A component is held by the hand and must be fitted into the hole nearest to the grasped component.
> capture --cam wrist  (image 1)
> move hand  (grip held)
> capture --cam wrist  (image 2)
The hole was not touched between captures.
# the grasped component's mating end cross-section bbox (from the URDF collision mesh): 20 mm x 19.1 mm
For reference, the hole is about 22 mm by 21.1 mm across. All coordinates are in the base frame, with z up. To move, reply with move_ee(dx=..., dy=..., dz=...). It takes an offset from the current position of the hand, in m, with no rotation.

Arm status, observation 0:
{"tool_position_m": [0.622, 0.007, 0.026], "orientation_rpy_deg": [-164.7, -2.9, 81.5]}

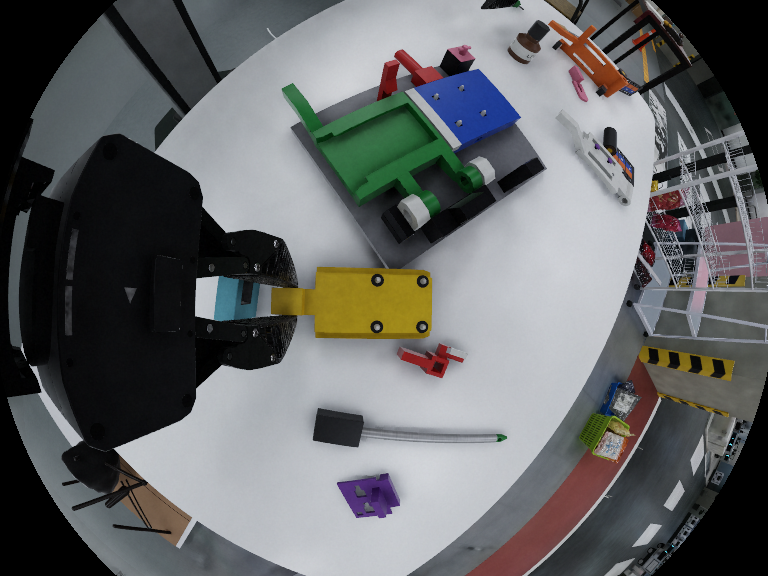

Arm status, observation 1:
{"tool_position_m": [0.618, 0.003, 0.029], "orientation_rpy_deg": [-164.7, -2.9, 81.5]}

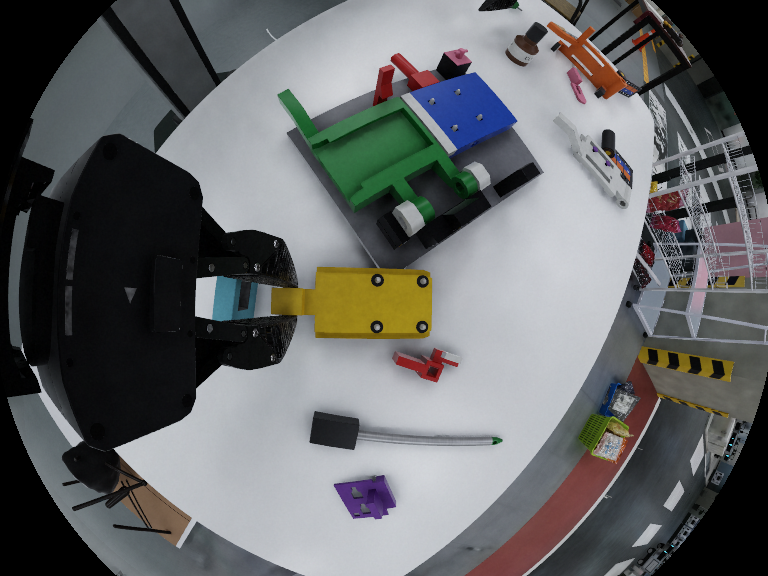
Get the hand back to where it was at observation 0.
move_ee(dx=0.004, dy=0.004, dz=-0.003)
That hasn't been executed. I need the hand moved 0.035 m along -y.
move_ee(dx=0.000, dy=-0.035, dz=0.000)
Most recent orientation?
[-164.7, -2.9, 81.5]
